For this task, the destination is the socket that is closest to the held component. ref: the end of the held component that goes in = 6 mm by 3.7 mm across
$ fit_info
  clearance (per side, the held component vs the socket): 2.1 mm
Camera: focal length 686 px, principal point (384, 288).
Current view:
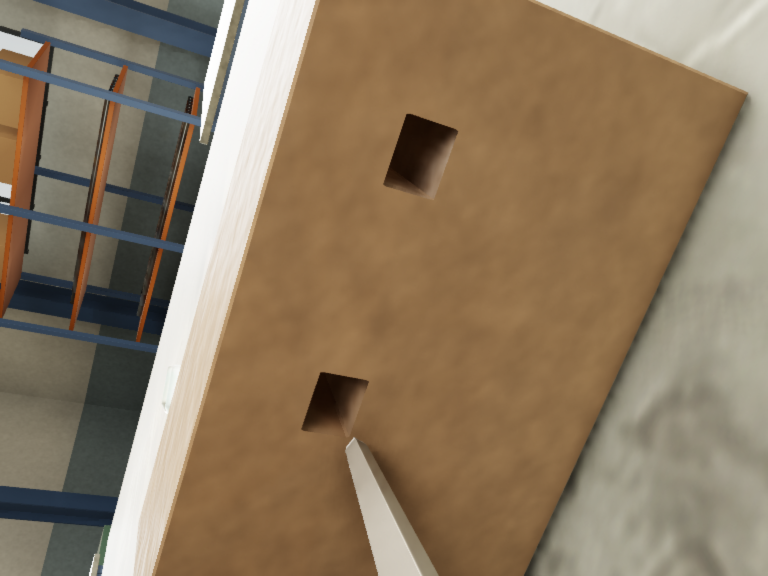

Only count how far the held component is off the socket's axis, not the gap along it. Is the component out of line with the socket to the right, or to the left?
right

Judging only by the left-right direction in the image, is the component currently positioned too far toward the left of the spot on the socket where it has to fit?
No

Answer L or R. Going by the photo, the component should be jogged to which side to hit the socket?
L

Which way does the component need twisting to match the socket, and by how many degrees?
Counterclockwise, 21°

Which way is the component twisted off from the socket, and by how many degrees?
Clockwise, 21°

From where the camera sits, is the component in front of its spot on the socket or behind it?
behind

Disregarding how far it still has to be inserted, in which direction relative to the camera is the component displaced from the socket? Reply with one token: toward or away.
away

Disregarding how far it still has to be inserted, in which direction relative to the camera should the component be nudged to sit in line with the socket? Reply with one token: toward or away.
toward
